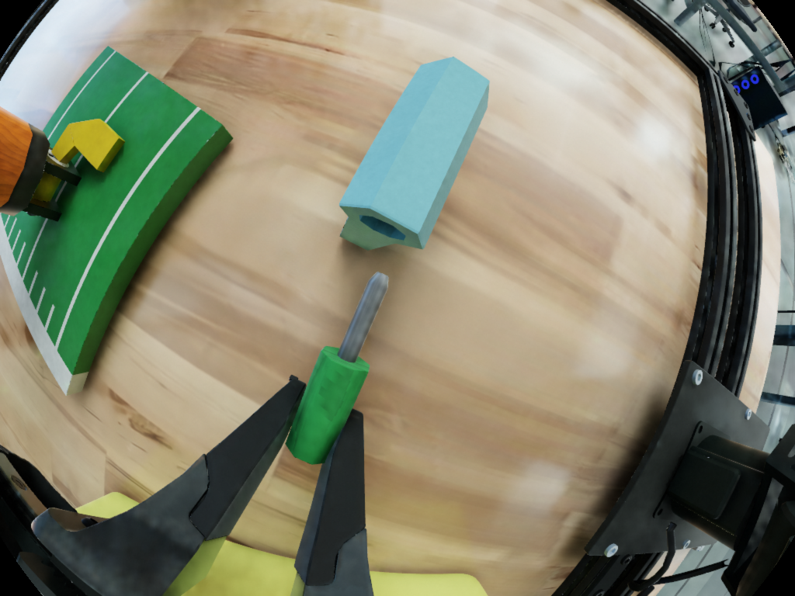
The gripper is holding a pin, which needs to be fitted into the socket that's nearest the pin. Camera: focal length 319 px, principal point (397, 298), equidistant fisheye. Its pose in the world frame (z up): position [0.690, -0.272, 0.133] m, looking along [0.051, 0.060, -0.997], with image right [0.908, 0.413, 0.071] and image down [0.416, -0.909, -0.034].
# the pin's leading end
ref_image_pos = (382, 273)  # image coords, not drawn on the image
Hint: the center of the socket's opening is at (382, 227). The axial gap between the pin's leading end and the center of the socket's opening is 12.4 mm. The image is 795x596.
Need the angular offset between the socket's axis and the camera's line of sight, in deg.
76
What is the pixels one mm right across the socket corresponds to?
3.6
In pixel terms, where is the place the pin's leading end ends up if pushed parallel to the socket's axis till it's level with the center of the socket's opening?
(403, 229)
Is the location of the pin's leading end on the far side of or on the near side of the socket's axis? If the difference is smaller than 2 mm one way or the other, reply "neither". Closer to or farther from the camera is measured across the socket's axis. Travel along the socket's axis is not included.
Near side
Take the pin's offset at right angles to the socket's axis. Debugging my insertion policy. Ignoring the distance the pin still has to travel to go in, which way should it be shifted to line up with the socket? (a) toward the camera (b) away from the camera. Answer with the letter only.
b
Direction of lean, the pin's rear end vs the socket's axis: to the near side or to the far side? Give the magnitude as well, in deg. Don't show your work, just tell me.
7° to the far side
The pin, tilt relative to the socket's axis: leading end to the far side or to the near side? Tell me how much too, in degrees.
7° to the near side
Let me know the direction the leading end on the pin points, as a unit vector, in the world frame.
[-0.01, 0.99, 0.12]
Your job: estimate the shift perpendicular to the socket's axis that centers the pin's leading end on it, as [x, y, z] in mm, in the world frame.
[-5.7, 0.0, -7.7]
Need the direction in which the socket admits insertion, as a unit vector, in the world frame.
[0.00, 1.00, 0.00]
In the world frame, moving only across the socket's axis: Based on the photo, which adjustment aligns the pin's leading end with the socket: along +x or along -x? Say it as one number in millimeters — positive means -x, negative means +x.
+6
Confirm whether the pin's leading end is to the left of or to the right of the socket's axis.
Right
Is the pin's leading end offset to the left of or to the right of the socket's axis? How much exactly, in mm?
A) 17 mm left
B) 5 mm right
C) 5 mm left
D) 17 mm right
B
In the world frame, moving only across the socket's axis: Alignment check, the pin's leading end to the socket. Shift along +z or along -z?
-z
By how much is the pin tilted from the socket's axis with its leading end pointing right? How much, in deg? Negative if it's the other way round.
-1
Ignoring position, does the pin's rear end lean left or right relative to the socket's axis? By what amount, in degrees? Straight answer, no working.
1° right
